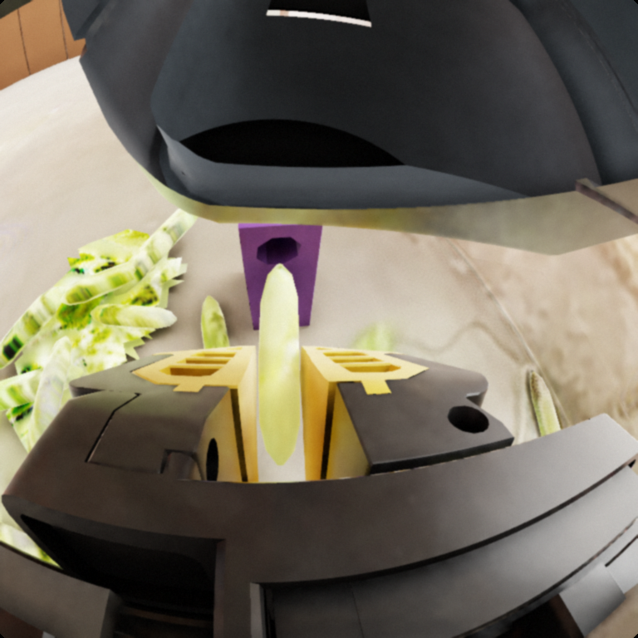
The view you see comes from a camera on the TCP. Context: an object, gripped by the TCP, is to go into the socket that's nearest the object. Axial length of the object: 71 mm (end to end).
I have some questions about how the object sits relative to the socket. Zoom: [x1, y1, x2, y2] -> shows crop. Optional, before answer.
[200, 200, 400, 400]
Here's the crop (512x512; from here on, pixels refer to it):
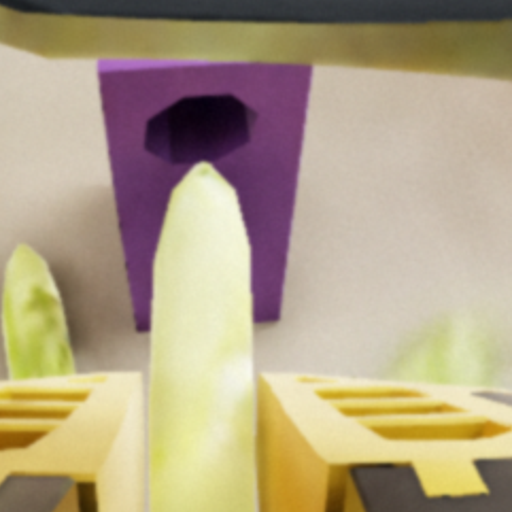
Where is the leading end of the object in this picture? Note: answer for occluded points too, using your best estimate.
(203, 164)
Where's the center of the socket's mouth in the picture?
(199, 130)
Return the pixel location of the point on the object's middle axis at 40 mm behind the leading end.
(200, 440)
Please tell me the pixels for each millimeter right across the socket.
6.6
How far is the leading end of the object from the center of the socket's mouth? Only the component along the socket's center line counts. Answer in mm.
7.1 mm
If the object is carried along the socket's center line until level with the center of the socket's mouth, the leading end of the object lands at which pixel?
(199, 130)
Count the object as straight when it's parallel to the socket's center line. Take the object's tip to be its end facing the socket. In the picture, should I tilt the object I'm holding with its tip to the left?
Yes
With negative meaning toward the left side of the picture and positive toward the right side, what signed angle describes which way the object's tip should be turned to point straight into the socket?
-6°
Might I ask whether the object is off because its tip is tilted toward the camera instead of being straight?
Yes
